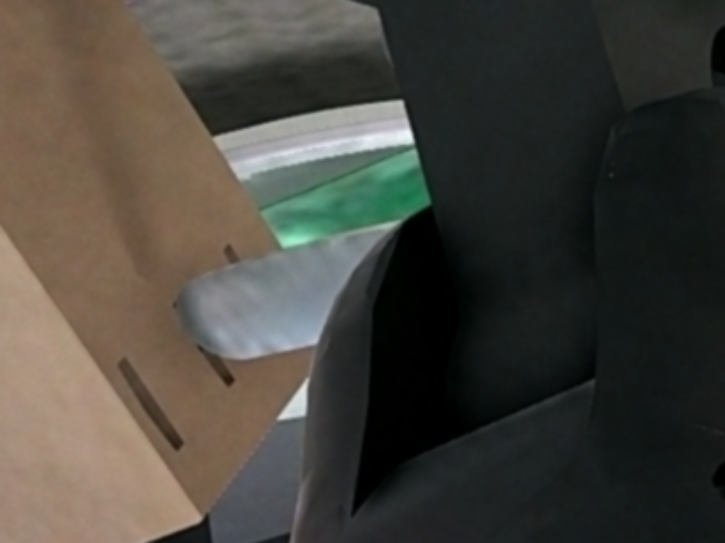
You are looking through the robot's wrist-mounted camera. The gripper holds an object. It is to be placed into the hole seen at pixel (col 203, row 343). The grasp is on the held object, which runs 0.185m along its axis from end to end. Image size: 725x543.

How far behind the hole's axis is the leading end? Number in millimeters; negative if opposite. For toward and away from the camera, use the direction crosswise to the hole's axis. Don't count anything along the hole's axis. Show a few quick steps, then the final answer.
Leading end at [186, 327], hole at [203, 343]
Gap along the axis ≈ 5.7 mm
Pushed straight in, it lands at [151, 341]
Its miss has a component of 47.3 px toward the viewer
Scale that way ≈ 4.94 px/mm
Offset = 47.3 / 4.94 = 9.6 mm
Answer: -9.6
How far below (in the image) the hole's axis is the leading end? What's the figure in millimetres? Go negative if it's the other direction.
-2.9
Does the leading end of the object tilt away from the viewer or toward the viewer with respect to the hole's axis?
Away
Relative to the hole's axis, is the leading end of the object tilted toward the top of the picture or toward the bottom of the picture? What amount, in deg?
Up, 5°
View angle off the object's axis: 35°
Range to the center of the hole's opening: 28.7 cm
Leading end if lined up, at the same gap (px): [237, 330]
